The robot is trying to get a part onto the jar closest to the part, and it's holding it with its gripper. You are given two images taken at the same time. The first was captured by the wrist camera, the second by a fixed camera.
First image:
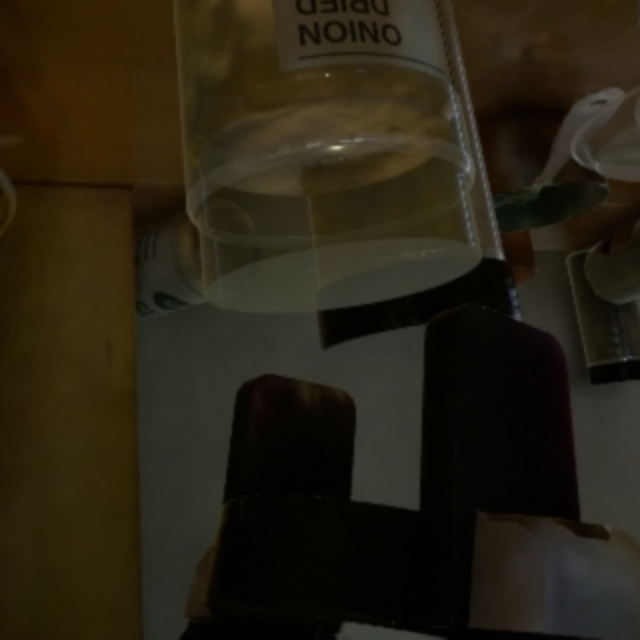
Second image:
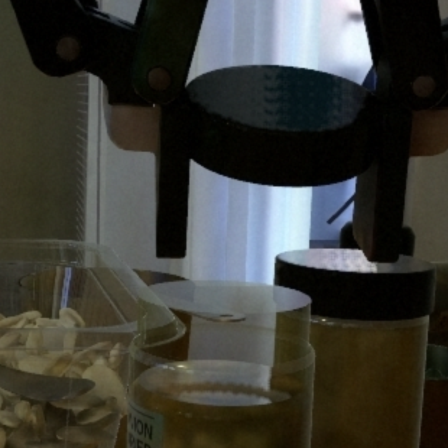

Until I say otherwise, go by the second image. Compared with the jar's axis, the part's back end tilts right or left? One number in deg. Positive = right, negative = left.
+2

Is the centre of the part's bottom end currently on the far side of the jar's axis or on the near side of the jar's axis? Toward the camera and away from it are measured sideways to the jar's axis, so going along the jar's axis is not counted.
Far side

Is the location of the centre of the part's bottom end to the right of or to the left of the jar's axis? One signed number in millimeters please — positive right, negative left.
+10

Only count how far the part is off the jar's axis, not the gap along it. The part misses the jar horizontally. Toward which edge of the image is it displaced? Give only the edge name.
right

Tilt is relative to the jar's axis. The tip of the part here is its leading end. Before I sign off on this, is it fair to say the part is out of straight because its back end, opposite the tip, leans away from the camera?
No

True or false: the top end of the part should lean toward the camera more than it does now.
False

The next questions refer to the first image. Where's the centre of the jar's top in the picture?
(344, 281)

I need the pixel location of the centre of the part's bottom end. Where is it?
(376, 532)

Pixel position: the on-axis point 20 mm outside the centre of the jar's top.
(364, 429)

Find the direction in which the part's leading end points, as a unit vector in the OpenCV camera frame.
[0.14, -0.82, 0.55]

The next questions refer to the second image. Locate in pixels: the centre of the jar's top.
(223, 294)

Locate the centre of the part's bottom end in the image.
(276, 146)

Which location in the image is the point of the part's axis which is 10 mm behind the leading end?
(281, 105)

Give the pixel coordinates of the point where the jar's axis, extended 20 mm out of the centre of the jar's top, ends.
(228, 206)

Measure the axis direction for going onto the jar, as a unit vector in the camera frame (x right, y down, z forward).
[-0.04, 0.99, 0.14]

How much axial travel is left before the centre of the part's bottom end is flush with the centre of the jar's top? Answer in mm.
33 mm

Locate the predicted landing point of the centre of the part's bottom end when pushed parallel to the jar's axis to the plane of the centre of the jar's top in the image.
(269, 289)

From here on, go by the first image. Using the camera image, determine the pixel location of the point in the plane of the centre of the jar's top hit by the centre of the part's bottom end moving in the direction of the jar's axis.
(345, 301)
